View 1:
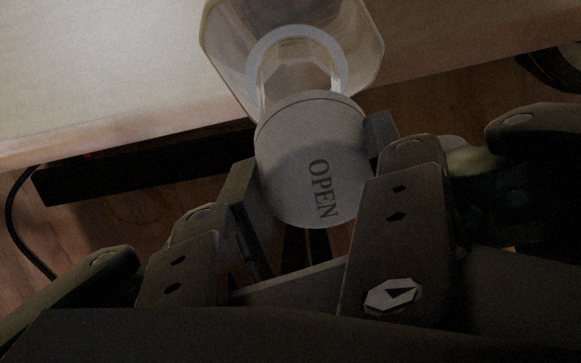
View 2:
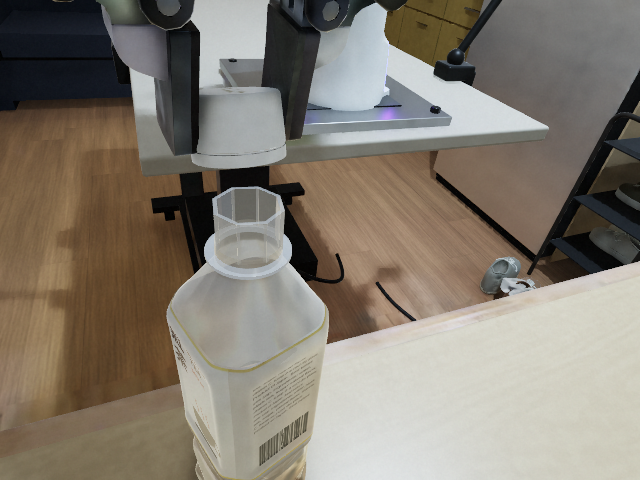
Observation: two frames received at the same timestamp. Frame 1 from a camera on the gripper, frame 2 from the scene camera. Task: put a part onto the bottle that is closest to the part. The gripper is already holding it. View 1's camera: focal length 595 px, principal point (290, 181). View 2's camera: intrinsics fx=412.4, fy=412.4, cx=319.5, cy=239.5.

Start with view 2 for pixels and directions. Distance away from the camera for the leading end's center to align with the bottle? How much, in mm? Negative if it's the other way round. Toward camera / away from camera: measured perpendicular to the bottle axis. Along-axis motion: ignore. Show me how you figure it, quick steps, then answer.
View 2: leading end at (240, 157), bottle at (248, 204)
View 1: leading end at (311, 137), bottle at (299, 98)
Let g be the gap along the axis, d the offset away from view 2's camera, and s the offset to the right in view 2
s ≈ -2.6 mm
In view 2 it looks 15.8 mm out along the axis: 0.84 g + 0.54 d + 0.01 s = 15.8
In view 1 it looks 10.7 mm out along the axis: 0.36 g + 0.92 d - 0.11 s = 10.7
Solving: g = 15.5 mm, d = 5.3 mm
=> -5.3

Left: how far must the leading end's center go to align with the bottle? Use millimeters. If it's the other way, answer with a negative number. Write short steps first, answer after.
Leading end at (240, 157), bottle at (248, 204)
Gap along the axis ≈ 15.5 mm
Pushed straight on, it lands at (241, 196)
Its miss has a component of 7.4 px left
Scale that way ≈ 2.88 px/mm
Offset = 7.4 / 2.88 = 2.6 mm
=> -2.6

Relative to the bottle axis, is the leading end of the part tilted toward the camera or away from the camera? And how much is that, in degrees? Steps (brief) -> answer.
If it were straight, the part would be seen about 63° from end-on
It's seen about 77° from end-on
Its tail end leans 77 - 63 = 14° away from the camera, so its leading end points toward the camera
=> Toward, 14°

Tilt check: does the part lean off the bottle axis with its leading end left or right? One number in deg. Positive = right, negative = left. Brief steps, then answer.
Leading end at (240, 157)
20 mm back along its center line: (233, 94)
If it were straight, that would be at (238, 97)
The difference has a component of 5.5 px left
At about 3.3 px/mm, that's 5.5 / 3.3 = 1.7 mm
Its tail end leans asin(1.7 / 20) = 5° that way, so its leading end points right
=> 5

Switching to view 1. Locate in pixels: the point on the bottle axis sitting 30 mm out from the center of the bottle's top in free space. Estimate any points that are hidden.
(304, 143)

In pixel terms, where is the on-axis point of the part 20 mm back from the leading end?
(322, 187)

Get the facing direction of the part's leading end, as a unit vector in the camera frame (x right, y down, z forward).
[-0.11, -0.67, 0.74]

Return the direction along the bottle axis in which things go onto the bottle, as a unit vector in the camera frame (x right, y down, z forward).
[-0.03, -0.49, 0.87]

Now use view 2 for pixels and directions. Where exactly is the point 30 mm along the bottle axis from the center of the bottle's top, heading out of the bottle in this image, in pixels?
(247, 121)

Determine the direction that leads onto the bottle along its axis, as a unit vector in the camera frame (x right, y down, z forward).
[-0.10, 0.79, 0.61]

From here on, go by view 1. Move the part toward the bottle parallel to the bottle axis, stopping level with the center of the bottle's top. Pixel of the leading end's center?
(307, 115)

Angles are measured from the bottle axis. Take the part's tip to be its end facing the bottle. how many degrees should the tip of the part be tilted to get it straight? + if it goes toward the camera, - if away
-14°

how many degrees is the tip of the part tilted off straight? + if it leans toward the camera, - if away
+14°
